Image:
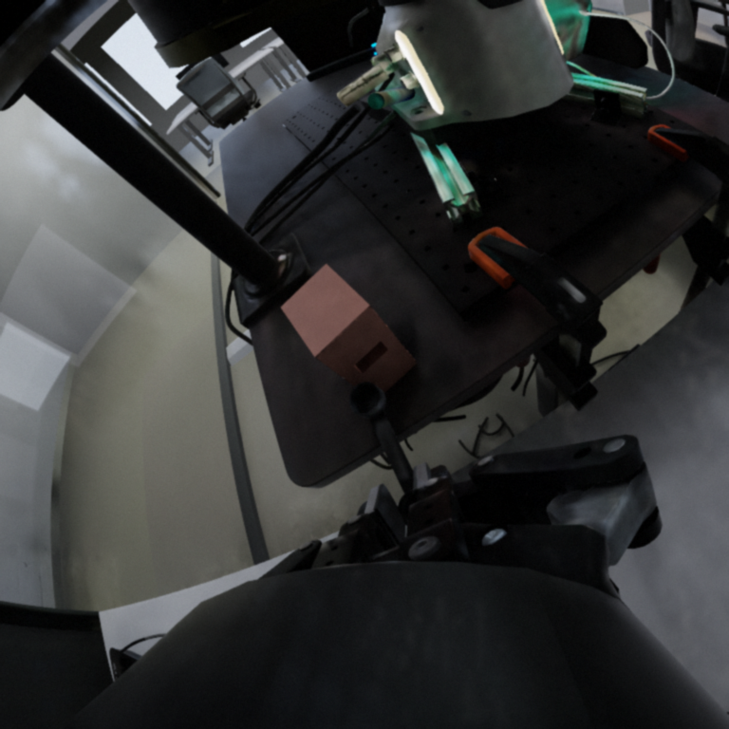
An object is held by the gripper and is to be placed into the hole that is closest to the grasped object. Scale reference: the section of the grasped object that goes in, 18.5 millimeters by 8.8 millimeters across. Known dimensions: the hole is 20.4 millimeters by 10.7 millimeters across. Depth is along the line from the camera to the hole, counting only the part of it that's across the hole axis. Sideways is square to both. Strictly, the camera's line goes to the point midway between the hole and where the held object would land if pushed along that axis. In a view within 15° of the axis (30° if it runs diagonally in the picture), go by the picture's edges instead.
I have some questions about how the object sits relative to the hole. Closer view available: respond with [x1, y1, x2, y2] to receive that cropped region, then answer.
[230, 280, 460, 510]
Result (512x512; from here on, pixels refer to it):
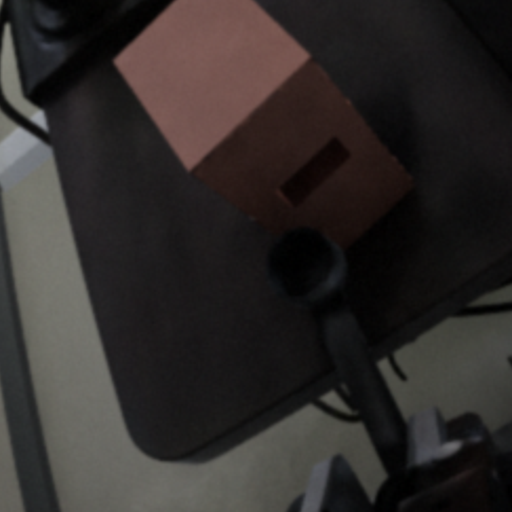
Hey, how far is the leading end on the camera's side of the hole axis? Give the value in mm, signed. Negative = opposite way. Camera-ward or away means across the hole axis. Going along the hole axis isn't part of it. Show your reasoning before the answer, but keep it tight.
Leading end at (291, 238), hole at (314, 173)
Gap along the axis ≈ 8.0 mm
Pushed straight in, it lands at (275, 217)
Its miss has a component of 9.7 px away from the camera
Scale that way ≈ 2.38 px/mm
Offset = 9.7 / 2.38 = 4.1 mm
Answer: -4.1
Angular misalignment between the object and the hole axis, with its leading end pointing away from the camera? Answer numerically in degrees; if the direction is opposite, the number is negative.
-4
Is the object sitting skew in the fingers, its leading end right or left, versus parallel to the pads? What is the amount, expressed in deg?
Left, 1°
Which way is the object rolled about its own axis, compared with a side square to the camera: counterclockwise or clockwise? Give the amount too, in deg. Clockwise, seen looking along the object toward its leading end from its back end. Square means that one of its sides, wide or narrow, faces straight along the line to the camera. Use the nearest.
Counterclockwise, 17°
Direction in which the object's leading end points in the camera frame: [-0.38, -0.75, 0.54]
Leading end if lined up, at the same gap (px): (331, 192)
